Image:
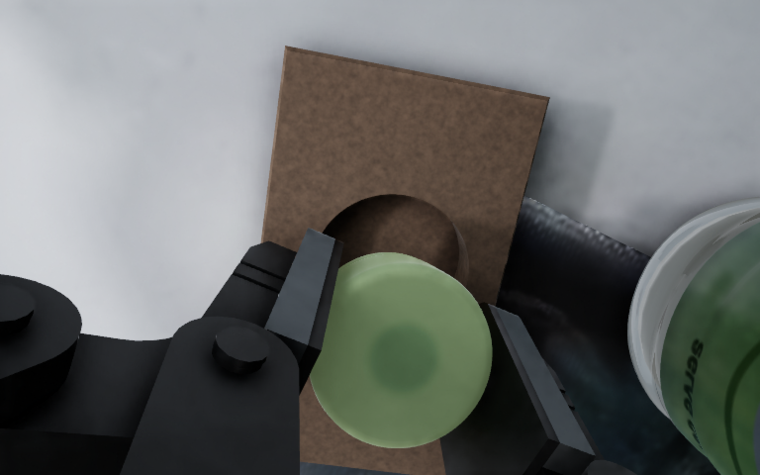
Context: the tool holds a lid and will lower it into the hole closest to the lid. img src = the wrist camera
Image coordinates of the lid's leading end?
(386, 330)
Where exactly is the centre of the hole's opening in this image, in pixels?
(390, 271)
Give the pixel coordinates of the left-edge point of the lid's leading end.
(307, 346)
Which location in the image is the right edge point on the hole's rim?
(468, 259)
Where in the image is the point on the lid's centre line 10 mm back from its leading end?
(395, 345)
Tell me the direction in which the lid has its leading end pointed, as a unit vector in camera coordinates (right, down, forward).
[-0.14, -0.05, 0.99]
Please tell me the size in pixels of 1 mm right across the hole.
4.6
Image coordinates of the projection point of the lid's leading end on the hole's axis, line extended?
(397, 307)
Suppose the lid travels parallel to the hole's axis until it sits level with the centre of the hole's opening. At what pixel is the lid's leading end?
(380, 291)
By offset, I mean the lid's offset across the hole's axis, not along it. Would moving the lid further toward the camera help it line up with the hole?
Yes
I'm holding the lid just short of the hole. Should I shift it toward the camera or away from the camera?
I should shift it toward the camera.
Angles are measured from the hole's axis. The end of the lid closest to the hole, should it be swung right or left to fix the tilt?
It should be swung right.
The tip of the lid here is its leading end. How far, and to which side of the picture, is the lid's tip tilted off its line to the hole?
7° to the left
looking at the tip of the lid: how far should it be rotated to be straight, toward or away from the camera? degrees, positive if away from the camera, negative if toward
-12°
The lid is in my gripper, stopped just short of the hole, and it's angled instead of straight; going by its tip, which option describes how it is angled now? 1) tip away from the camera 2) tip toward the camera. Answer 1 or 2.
1
